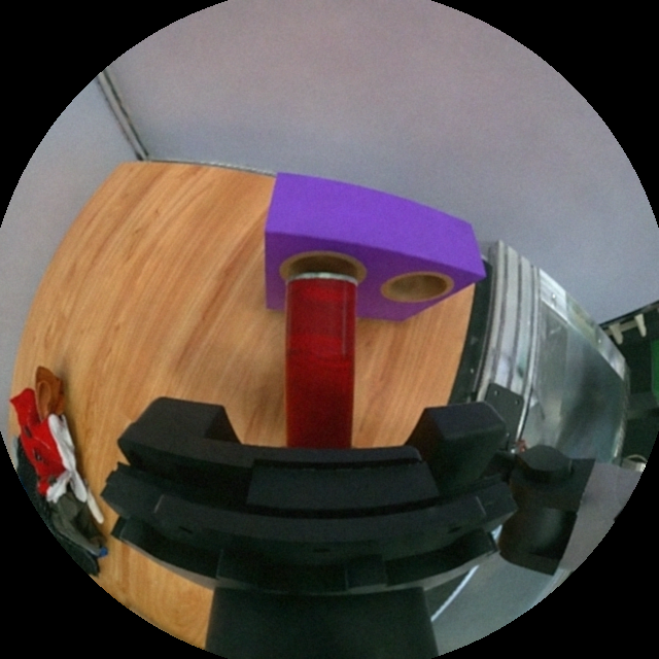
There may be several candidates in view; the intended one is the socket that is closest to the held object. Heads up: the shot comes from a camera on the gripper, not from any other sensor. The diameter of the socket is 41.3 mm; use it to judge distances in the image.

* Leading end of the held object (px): (321, 281)
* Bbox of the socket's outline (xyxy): [286, 255, 358, 288]
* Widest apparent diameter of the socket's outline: 72 px
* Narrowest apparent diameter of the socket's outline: 33 px
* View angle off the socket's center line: 62.7°
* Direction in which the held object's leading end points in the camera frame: [0.02, -1.00, 0.02]
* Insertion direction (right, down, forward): [0.02, -0.97, 0.24]
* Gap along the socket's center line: 4.9 mm
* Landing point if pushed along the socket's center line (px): (322, 273)
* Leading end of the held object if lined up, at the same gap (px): (322, 281)
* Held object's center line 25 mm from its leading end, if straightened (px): (320, 324)

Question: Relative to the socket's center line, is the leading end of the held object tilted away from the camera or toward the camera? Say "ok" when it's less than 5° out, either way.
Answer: Toward

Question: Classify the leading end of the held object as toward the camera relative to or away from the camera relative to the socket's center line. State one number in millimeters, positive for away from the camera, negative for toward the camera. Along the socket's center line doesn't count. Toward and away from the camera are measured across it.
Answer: -0.4
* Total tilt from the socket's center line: 12.9°
